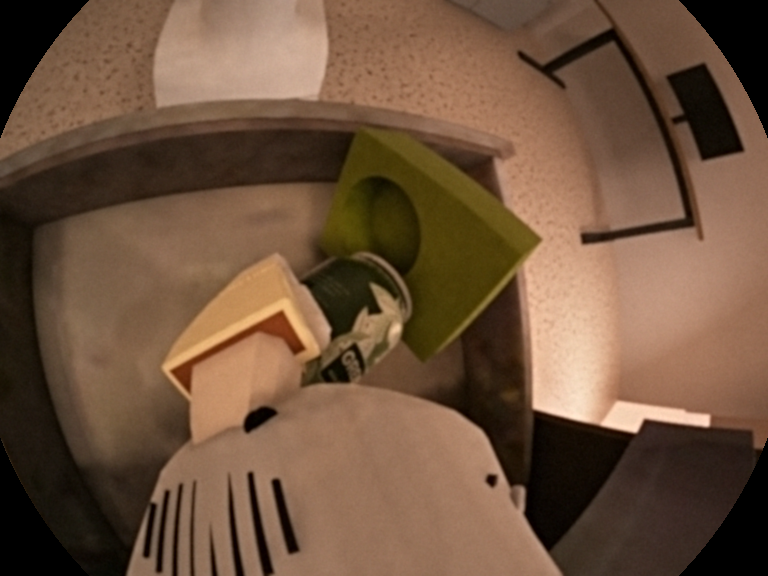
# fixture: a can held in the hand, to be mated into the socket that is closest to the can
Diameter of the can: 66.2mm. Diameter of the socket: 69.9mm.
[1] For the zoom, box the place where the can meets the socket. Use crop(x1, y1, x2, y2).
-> crop(240, 130, 530, 420)
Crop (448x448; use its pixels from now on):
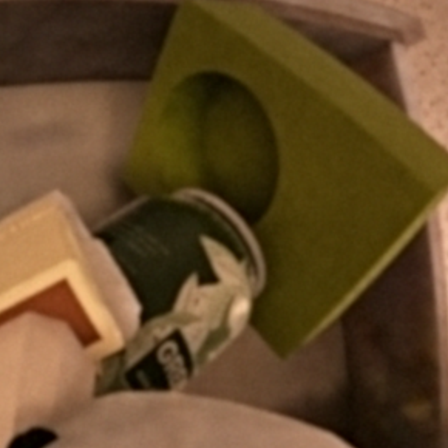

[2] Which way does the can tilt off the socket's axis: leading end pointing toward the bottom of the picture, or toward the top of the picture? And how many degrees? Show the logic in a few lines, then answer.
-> Leading end at (213, 246)
30 mm back along its center line: (161, 287)
If it were straight, that would be at (157, 270)
The difference has a component of 18.0 px toward the bottom of the picture
At about 2.61 px/mm, that's 18.0 / 2.61 = 6.9 mm
Its tail end leans asin(6.9 / 30) = 13° that way, so its leading end points toward the top of the picture
Answer: 13° up

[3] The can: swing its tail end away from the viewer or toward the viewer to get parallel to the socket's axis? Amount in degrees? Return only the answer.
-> 6° toward

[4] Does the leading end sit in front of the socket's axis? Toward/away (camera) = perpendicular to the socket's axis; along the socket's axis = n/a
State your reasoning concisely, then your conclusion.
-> Leading end at (213, 246), socket at (210, 154)
Gap along the axis ≈ 8.1 mm
Pushed straight in, it lands at (226, 240)
Its miss has a component of 12.8 px away from the viewer
Scale that way ≈ 1.64 px/mm
Offset = 12.8 / 1.64 = 7.8 mm
Answer: no

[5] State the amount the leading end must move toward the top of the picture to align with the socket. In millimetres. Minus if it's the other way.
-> +36.5

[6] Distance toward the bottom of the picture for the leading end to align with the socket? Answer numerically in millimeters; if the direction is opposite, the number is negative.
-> -36.5
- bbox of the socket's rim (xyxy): [157, 70, 279, 235]
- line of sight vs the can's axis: 57°
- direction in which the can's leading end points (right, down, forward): [0.65, -0.52, 0.55]
